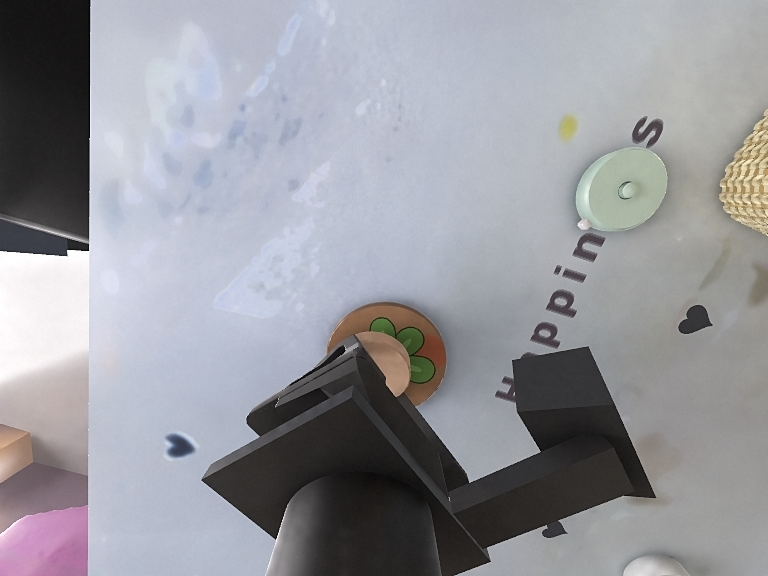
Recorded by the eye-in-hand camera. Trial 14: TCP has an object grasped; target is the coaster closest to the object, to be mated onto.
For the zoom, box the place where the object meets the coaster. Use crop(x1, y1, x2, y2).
crop(270, 230, 500, 460)
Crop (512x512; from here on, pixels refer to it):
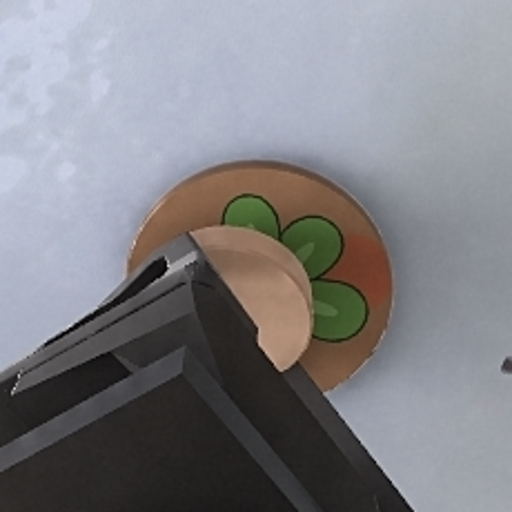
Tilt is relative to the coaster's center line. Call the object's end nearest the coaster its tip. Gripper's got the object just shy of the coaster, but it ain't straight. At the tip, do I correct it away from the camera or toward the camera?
Away
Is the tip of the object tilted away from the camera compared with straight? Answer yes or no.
no
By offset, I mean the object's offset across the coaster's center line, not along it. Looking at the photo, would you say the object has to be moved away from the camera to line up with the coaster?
Yes
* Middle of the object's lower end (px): (230,294)
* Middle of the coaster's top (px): (257,294)
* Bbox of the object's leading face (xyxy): [149, 223, 311, 359]
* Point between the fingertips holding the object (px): (224,301)
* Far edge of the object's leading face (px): (223,358)
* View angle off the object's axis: 38°
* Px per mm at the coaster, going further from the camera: 2.5
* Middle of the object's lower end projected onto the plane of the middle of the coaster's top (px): (231,286)
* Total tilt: 7°
